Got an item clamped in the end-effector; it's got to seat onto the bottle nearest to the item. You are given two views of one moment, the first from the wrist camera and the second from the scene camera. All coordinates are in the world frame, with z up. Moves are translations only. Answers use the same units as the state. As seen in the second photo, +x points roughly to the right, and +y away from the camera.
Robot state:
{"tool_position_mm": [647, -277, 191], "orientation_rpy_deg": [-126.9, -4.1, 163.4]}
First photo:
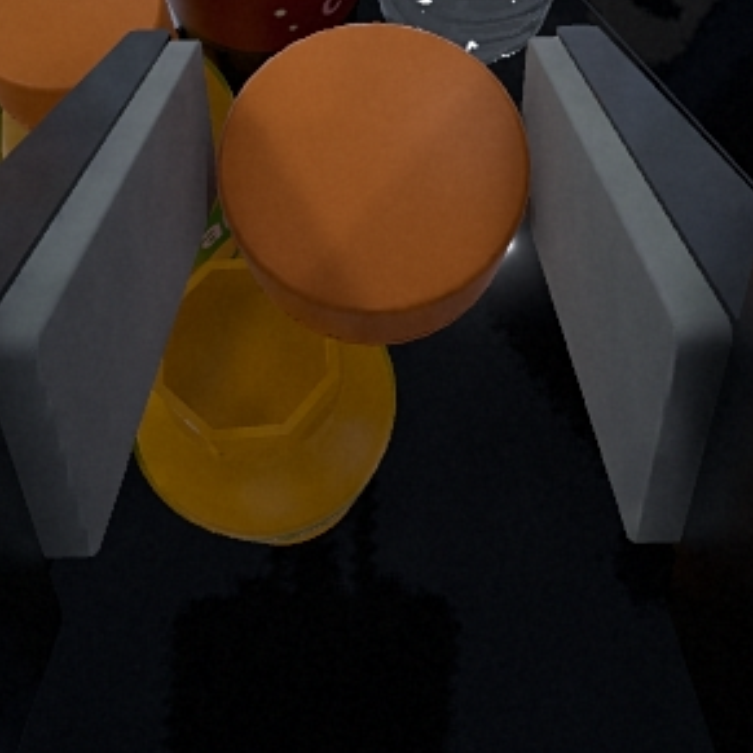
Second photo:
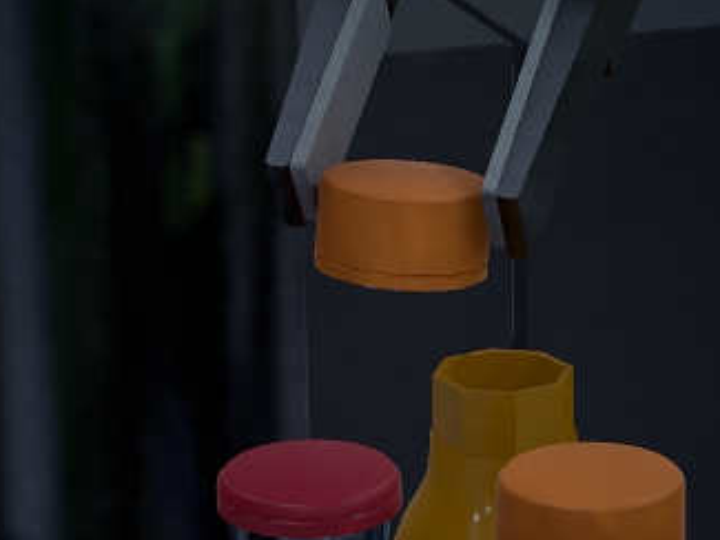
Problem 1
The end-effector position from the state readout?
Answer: [647, -277, 191]
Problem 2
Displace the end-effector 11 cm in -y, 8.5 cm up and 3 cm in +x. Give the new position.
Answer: [677, -387, 276]
